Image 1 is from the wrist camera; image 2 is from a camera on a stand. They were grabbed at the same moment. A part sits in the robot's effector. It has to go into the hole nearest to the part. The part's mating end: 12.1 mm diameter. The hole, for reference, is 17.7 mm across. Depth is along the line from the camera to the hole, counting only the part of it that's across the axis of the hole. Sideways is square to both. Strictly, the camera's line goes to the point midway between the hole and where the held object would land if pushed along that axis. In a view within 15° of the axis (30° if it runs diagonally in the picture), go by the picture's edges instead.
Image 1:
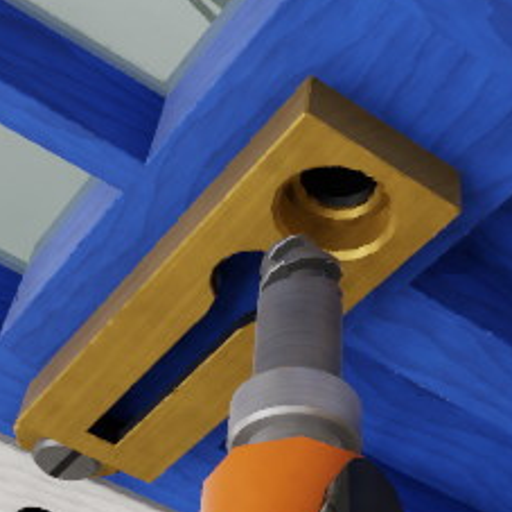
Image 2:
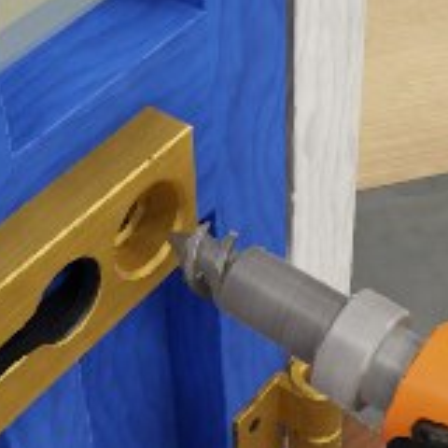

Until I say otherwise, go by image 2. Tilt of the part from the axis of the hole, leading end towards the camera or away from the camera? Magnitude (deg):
Towards, 3.8°

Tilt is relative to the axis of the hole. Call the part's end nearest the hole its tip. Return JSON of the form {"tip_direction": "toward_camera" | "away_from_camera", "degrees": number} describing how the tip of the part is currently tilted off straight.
{"tip_direction": "toward_camera", "degrees": 3.8}

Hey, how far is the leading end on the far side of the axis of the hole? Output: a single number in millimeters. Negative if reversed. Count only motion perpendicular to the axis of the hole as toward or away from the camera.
-4

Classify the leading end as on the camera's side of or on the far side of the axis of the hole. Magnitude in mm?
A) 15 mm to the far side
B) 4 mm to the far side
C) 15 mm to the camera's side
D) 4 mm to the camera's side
D

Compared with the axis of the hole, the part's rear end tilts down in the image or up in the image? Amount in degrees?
Down, 1.1°
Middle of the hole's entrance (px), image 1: (334, 212)
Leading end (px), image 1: (303, 237)
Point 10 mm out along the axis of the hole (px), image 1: (329, 257)
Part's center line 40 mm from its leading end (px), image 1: (294, 463)
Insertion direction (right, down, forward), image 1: [0.05, -0.66, 0.75]
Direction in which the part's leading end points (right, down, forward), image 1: [-0.02, -0.68, 0.74]
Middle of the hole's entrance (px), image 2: (149, 228)
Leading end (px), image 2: (169, 236)
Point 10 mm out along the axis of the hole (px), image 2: (195, 254)
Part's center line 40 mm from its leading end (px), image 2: (394, 370)
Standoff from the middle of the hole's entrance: 6 mm
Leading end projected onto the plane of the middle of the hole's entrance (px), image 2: (140, 219)
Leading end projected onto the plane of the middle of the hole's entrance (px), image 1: (307, 208)
